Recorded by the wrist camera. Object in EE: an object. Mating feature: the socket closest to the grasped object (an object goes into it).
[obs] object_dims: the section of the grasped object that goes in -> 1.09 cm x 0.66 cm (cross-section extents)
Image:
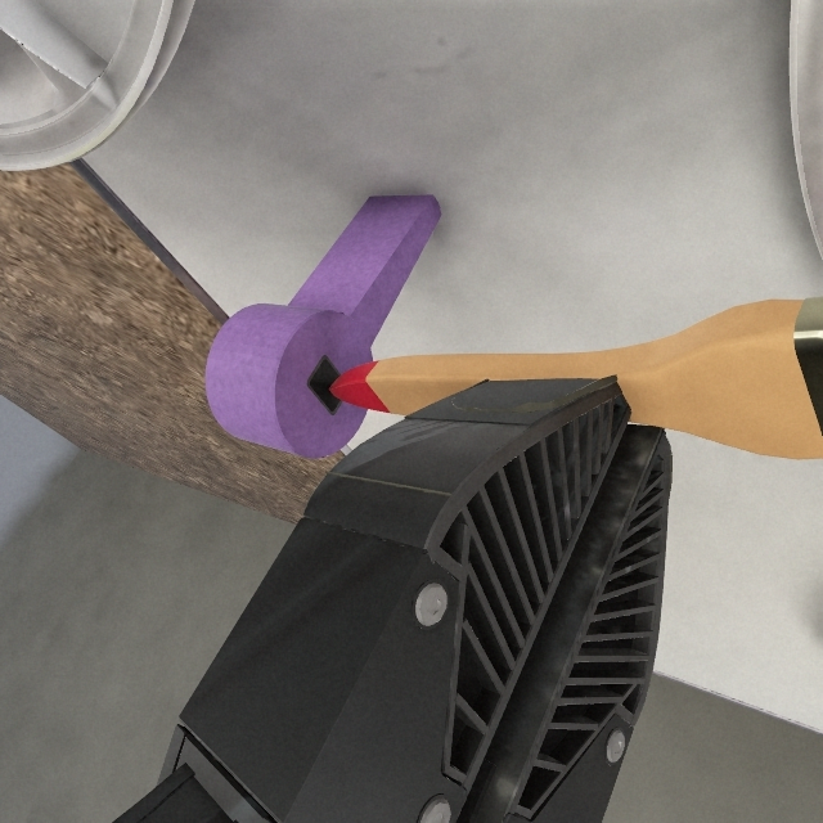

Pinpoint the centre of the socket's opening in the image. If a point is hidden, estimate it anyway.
(329, 385)
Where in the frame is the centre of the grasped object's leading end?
(336, 387)
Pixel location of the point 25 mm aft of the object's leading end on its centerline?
(402, 387)
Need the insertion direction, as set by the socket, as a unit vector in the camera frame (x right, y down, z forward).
[-0.82, -0.17, 0.54]
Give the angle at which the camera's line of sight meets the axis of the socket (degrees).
49
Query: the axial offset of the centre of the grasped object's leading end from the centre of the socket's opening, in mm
2.5
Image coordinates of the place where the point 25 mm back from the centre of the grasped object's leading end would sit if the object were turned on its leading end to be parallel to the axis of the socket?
(420, 403)
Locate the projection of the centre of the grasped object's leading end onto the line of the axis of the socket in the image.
(336, 387)
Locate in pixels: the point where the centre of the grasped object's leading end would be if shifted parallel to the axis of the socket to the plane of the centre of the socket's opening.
(328, 386)
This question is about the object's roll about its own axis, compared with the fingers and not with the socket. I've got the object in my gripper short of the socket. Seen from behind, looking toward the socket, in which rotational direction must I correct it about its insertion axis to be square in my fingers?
Counter-clockwise
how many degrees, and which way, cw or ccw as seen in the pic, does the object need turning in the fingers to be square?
7° ccw
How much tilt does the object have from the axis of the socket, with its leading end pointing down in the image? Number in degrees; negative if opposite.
6
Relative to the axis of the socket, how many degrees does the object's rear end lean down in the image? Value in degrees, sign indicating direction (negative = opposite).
-6
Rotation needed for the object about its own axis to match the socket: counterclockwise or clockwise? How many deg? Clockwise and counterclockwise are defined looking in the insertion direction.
7 degrees counterclockwise
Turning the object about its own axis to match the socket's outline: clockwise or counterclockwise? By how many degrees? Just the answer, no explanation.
7 degrees counterclockwise
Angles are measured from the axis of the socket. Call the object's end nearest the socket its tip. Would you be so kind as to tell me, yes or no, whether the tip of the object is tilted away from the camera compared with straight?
Yes
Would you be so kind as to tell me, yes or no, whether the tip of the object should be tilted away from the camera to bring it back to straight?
No
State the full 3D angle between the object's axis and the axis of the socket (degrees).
17
